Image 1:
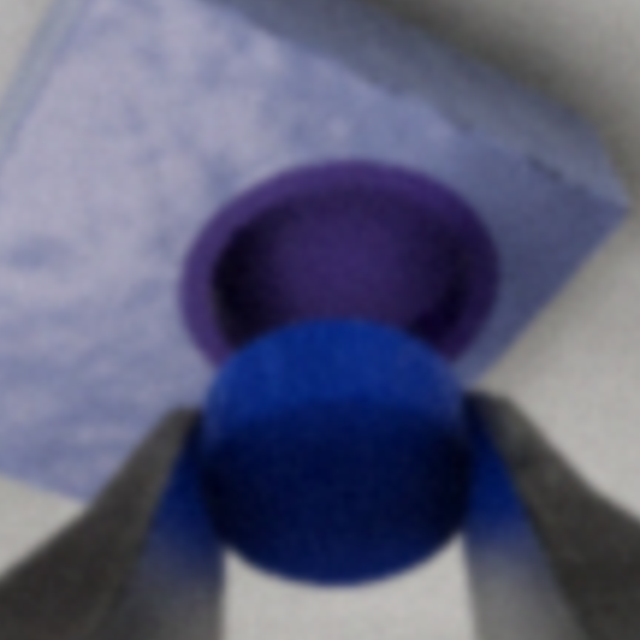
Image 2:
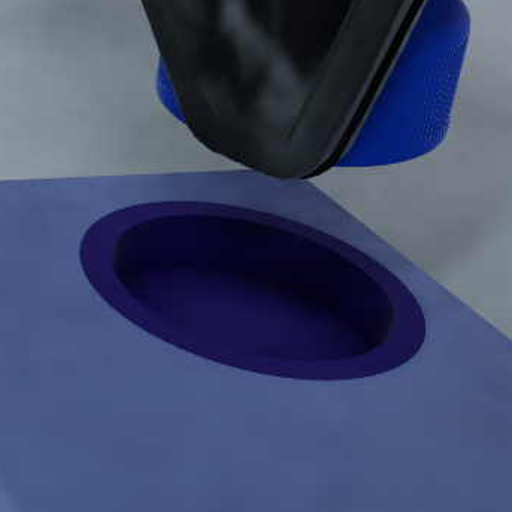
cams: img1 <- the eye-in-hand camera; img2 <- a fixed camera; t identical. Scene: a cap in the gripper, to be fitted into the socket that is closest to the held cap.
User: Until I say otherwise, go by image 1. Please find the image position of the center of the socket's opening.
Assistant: (340,292)
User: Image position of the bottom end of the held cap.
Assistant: (335,424)
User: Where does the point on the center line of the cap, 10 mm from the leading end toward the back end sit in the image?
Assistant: (337,486)
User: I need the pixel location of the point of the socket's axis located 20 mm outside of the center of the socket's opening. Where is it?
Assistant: (357,404)
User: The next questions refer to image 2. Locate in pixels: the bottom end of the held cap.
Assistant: (301,103)
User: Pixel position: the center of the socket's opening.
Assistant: (254,282)
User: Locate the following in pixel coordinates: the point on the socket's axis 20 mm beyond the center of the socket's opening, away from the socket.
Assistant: (300,119)
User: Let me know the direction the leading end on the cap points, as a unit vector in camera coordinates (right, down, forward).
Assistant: [-0.11, 0.80, 0.59]
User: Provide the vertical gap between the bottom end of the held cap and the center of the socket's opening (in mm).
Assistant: 22.6
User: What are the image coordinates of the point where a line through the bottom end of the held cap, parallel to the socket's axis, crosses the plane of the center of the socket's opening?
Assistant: (247,291)
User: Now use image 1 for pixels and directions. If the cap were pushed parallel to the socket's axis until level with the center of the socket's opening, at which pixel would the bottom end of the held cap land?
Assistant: (319,296)
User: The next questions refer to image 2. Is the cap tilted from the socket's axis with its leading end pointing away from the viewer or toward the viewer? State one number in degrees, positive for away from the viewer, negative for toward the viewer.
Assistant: +3
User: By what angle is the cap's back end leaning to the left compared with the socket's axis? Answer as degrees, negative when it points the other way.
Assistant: +5
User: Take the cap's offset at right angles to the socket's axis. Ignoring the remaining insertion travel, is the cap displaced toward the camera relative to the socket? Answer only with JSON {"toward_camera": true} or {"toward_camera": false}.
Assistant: {"toward_camera": true}
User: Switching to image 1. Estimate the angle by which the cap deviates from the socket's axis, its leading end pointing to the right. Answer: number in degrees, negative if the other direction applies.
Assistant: +4
